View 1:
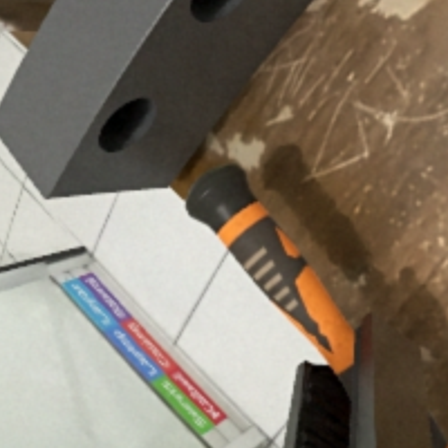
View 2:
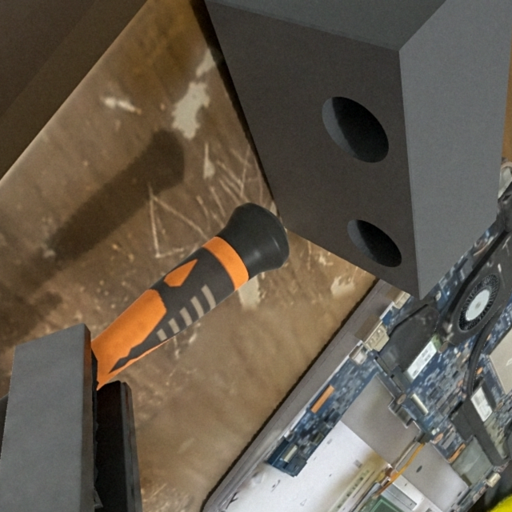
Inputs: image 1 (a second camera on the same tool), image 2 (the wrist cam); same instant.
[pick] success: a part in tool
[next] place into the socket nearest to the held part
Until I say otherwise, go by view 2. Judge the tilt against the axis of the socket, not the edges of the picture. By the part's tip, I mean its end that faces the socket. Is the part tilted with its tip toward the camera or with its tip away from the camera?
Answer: It's tilted 2° with its tip away from the camera.

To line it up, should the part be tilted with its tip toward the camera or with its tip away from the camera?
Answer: Tilt it 2° with its tip toward the camera.

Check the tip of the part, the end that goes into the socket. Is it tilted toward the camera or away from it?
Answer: Away from it

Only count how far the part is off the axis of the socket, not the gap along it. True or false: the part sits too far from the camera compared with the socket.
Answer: True

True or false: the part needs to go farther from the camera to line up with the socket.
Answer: False

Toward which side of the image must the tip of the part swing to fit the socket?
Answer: Left

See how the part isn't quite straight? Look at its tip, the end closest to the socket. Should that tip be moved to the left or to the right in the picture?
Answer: Left

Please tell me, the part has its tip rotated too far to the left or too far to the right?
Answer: Too far to the right.
